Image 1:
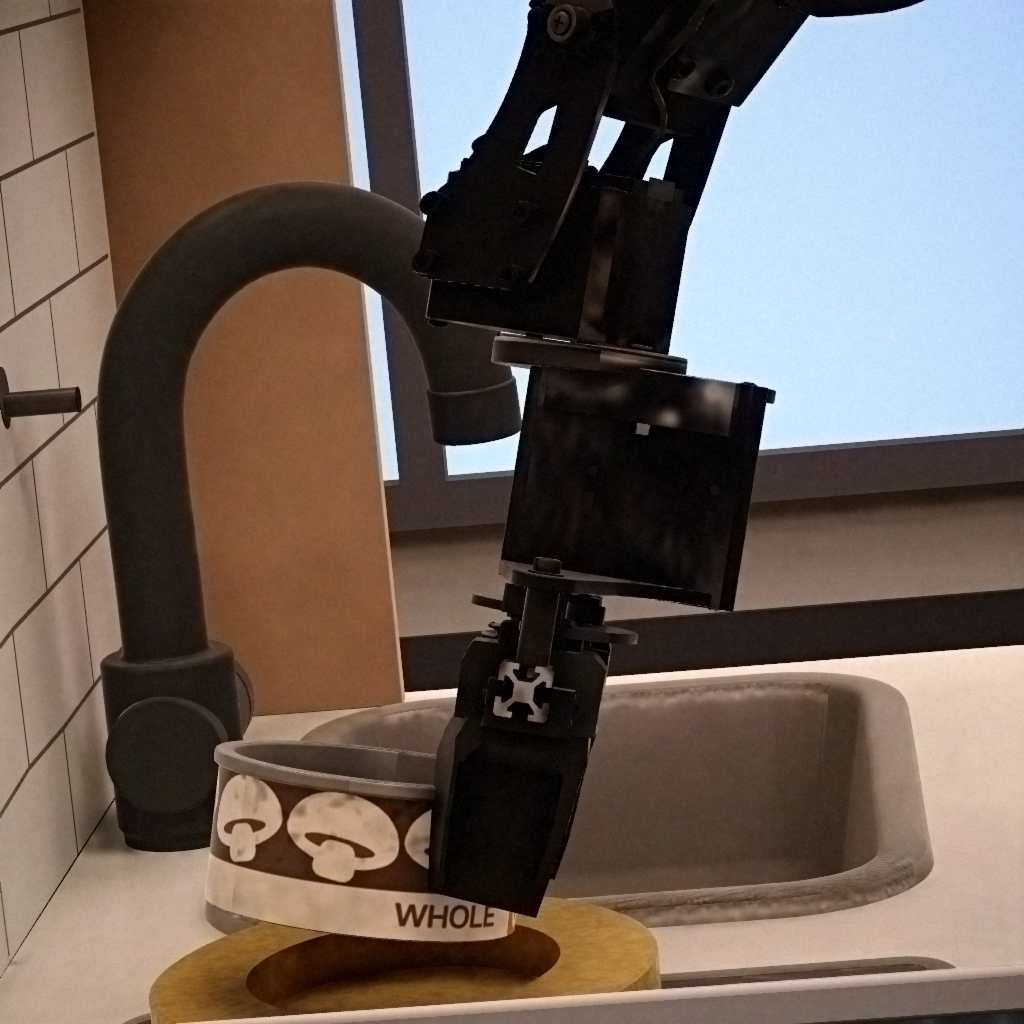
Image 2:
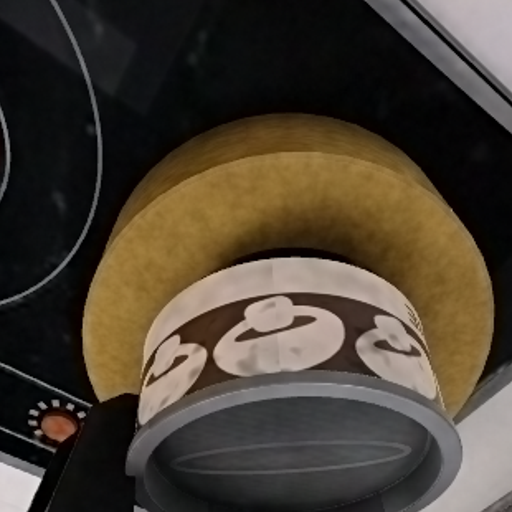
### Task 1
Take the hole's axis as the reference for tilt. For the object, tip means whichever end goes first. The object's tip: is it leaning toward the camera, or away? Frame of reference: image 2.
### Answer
toward

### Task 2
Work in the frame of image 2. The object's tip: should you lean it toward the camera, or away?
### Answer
away

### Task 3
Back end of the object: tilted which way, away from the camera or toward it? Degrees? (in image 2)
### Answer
Away from the camera, 14.1°

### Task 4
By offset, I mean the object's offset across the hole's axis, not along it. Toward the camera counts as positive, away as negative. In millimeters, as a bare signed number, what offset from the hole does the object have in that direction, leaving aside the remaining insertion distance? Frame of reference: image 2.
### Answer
10.2

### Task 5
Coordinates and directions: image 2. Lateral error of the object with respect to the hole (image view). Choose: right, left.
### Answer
Left

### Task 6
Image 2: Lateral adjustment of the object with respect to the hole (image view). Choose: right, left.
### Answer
Right
